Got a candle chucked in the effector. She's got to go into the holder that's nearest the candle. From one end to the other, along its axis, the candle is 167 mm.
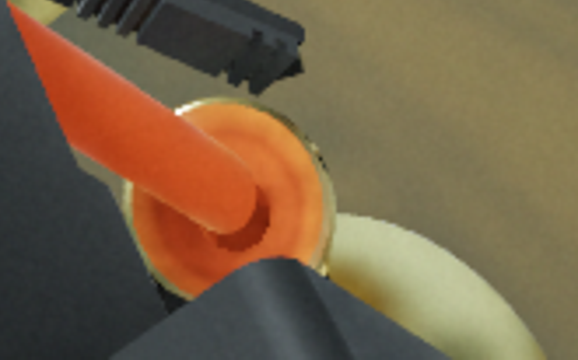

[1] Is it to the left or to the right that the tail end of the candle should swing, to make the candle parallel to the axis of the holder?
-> right
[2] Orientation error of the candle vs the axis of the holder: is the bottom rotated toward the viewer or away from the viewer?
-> away
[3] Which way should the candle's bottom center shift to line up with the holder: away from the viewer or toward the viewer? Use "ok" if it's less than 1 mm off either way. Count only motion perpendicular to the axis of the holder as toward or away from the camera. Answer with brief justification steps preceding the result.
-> Bottom at [224, 191], holder at [220, 193]
Gap along the axis ≈ 10.6 mm
Pushed straight in, it lands at [251, 230]
Its miss has a component of 48.6 px toward the viewer
Scale that way ≈ 6.61 px/mm
Offset = 48.6 / 6.61 = 7.4 mm
So: away
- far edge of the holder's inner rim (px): [170, 122]
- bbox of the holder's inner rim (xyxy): [134, 106, 318, 298]
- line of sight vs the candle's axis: 33°
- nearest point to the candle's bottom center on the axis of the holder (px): [193, 155]
